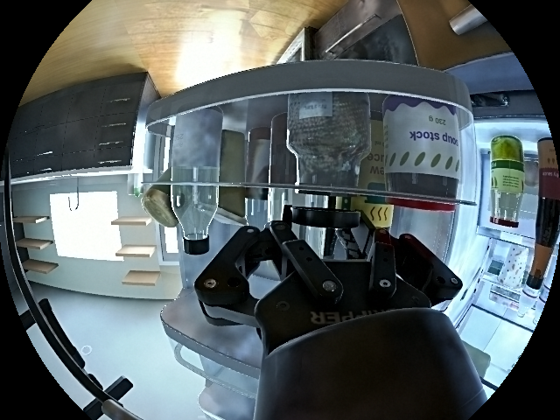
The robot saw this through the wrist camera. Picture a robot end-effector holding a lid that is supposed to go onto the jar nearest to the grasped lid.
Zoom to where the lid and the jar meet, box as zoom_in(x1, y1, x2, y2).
zoom_in(260, 130, 390, 260)
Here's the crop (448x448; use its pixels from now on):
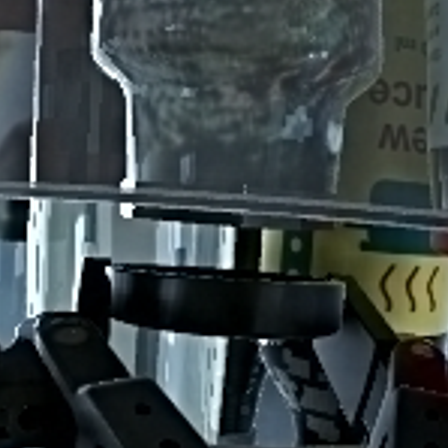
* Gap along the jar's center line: 12 mm
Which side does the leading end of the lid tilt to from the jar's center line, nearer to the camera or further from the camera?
Further
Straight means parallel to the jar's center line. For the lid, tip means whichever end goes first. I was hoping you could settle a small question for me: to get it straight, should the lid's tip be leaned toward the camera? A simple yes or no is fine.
Yes
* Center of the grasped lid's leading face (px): (224, 272)
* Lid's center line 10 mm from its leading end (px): (221, 313)
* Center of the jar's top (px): (229, 221)
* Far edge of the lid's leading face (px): (225, 268)
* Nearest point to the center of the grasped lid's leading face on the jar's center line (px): (225, 272)
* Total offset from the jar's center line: 0 mm
